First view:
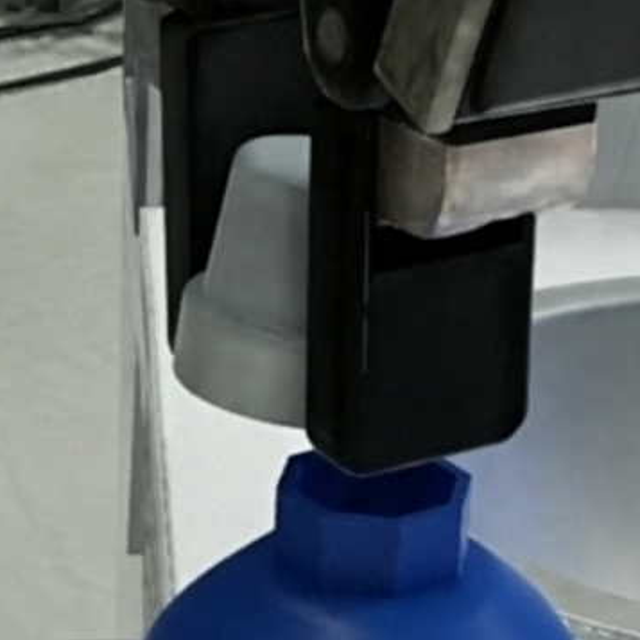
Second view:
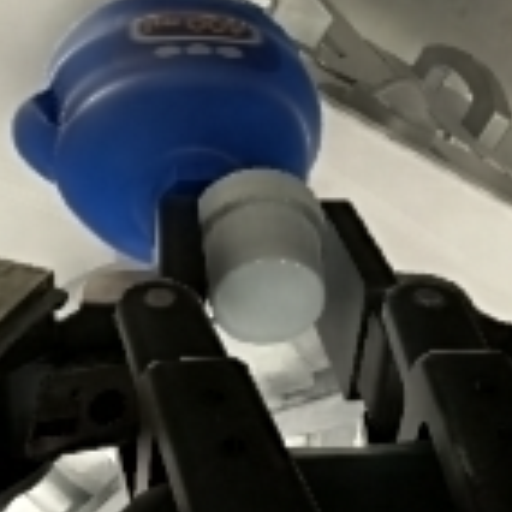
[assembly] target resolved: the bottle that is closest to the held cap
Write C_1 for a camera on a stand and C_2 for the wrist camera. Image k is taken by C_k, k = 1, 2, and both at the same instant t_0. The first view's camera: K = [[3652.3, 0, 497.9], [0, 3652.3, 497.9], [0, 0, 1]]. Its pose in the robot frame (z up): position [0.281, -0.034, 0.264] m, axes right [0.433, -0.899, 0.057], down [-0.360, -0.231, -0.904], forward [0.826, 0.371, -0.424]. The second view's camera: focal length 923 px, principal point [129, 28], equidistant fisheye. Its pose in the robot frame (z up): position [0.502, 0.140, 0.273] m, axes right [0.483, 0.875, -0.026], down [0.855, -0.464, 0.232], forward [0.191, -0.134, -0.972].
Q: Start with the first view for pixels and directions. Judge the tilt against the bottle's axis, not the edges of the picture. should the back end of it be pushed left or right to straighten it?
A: left
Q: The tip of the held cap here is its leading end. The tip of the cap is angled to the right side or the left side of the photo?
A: It is angled to the left side.
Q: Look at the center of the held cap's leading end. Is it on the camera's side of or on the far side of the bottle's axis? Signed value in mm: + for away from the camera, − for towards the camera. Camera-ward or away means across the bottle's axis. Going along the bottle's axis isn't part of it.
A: 7.0
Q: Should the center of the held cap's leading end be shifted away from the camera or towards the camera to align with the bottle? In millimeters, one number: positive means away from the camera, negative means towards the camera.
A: -7.0
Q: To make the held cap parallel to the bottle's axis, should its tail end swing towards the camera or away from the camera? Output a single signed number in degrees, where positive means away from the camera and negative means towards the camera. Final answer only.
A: -4
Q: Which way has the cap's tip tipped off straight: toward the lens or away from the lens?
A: Toward the lens, by 4°.
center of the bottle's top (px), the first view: [374, 480]
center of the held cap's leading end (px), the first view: [295, 389]
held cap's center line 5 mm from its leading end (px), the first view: [304, 342]
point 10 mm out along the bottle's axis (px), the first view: [378, 387]
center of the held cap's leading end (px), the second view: [256, 224]
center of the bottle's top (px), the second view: [198, 223]
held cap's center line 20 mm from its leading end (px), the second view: [265, 291]
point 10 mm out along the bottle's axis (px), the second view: [201, 247]
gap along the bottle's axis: 6.3 mm
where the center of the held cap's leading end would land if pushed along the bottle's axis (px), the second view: [252, 210]
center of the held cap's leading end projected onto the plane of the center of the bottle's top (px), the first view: [293, 447]
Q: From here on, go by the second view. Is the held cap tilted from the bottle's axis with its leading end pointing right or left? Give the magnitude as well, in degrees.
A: right, 2 deg
